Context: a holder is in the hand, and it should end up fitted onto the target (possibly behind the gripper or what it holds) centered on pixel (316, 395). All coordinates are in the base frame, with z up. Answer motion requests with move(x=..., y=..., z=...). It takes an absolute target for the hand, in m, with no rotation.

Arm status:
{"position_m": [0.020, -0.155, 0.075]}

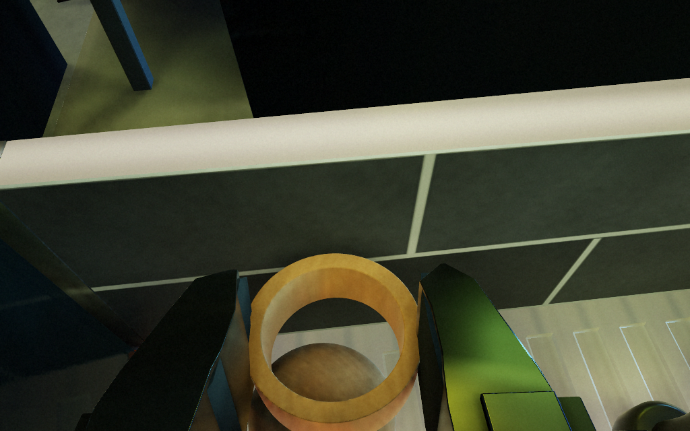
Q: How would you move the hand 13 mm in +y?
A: move(x=0.020, y=-0.142, z=0.075)
